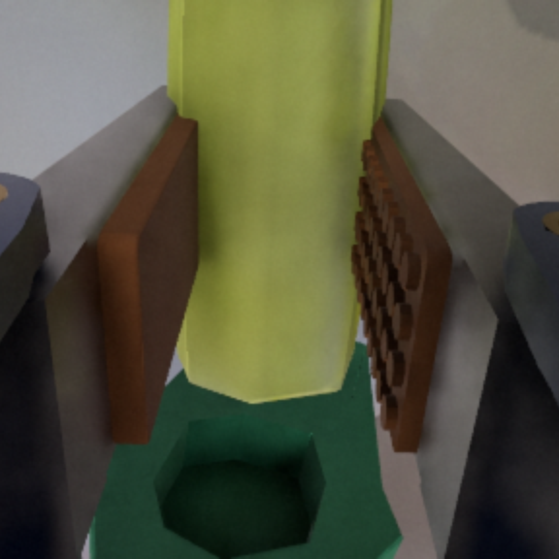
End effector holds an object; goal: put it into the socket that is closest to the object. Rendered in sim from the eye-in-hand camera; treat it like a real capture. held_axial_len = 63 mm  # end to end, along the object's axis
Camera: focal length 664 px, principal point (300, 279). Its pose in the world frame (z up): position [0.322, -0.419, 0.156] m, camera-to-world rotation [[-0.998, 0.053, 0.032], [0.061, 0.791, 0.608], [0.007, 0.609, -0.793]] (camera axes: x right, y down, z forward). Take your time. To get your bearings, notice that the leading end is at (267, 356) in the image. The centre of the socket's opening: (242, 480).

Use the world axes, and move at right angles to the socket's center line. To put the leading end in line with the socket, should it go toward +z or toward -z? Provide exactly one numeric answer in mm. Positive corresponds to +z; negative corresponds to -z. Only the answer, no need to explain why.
2.7
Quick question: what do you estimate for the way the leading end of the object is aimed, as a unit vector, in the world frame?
[0.13, 0.97, 0.21]
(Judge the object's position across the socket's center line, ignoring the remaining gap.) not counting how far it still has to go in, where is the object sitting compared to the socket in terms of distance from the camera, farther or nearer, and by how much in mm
farther, 2.7 mm
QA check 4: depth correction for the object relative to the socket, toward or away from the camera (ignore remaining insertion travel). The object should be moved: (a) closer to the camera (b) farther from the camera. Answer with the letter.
a
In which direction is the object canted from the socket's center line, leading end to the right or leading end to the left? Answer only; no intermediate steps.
Right
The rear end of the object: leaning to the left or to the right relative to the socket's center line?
Left
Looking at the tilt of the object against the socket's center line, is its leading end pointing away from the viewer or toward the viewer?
Toward
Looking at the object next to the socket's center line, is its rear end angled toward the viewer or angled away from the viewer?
Away
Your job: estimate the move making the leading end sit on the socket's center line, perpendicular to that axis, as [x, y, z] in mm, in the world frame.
[-0.2, 0.0, 2.7]
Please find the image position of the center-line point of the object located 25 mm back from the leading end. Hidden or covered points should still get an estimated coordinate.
(275, 216)
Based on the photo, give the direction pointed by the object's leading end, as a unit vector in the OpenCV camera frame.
[-0.07, 0.90, 0.42]
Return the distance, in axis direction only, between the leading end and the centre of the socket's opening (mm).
31.1 mm
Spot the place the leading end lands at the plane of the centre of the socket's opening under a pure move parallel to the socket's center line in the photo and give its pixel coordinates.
(242, 468)
